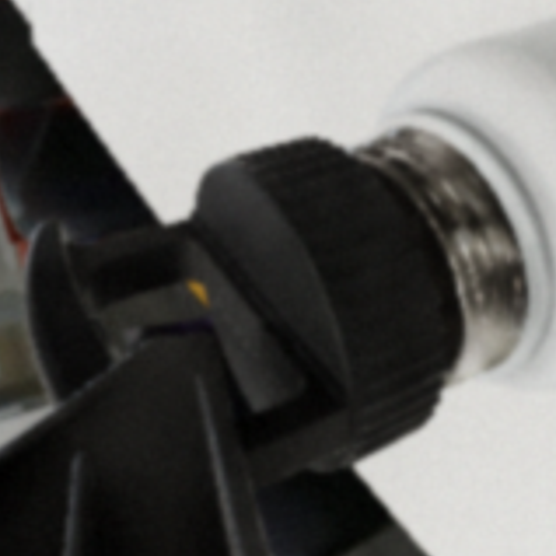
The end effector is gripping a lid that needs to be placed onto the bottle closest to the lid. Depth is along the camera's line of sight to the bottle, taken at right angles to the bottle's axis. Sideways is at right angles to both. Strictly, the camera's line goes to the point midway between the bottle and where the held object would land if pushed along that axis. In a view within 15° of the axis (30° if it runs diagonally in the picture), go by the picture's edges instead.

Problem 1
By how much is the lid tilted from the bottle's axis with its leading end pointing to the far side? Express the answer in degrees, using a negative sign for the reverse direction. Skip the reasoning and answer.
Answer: -2
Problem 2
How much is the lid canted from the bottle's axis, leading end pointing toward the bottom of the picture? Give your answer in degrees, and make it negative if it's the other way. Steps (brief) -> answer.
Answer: Leading end at (349, 288)
50 mm back along its center line: (129, 367)
If it were straight, that would be at (133, 373)
The difference has a component of 7.2 px toward the top of the picture
At about 5.1 px/mm, that's 7.2 / 5.1 = 1.4 mm
Its rear end leans asin(1.4 / 50) = 2° that way, so its leading end points toward the bottom of the picture
So: 2
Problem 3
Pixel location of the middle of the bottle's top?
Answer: (379, 276)
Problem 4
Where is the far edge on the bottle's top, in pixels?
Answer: (327, 299)
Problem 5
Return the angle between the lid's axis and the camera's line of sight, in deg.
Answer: 65
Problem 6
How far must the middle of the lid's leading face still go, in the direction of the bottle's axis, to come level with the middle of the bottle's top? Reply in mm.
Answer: 10.7 mm
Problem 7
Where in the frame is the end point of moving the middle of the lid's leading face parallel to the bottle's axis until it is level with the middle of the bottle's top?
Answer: (388, 270)
